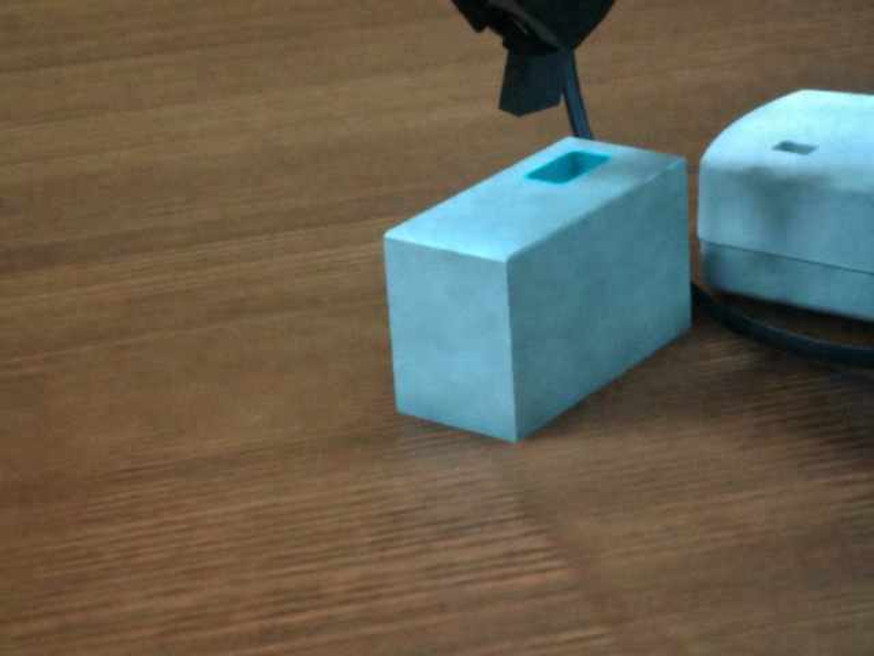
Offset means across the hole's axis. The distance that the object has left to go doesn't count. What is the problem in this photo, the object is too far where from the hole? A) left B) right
A
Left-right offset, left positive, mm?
6.0 mm
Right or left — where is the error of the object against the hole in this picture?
Left
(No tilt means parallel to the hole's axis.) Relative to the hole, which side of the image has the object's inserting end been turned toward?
Left
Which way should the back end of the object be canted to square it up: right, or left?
It should be canted left.
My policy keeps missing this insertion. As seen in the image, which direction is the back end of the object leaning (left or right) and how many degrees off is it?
Right, 12.6 degrees
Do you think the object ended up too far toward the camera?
Yes
